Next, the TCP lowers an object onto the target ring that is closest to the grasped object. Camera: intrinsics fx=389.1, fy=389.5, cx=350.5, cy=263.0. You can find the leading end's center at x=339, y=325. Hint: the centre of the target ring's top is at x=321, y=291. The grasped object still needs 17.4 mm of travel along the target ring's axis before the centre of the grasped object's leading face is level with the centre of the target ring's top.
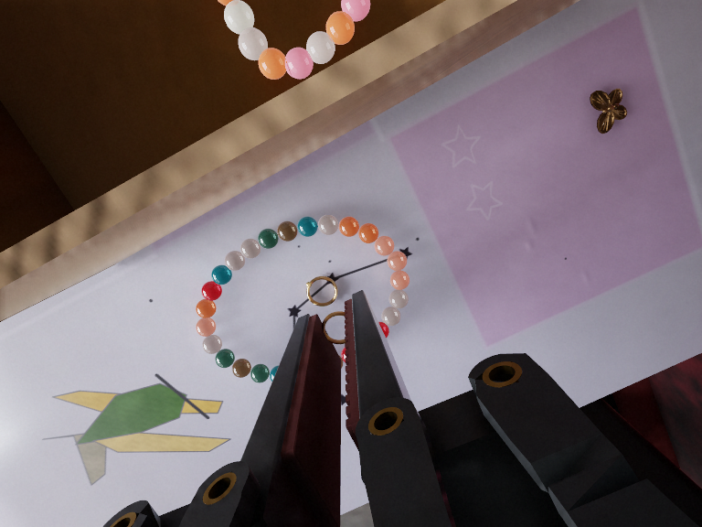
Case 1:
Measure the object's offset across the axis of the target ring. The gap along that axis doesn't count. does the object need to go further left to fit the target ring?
yes

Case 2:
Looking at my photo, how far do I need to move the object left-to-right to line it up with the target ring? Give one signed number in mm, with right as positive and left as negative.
-8.2 mm

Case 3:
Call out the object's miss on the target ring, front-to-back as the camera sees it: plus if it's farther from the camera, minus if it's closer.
+6.4 mm

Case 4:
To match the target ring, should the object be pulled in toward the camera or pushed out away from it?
Pulled in

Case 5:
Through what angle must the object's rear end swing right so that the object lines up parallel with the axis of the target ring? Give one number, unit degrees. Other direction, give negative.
-1
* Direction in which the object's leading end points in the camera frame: [-0.04, -0.30, 0.95]
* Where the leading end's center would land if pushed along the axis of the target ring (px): x=340, y=308
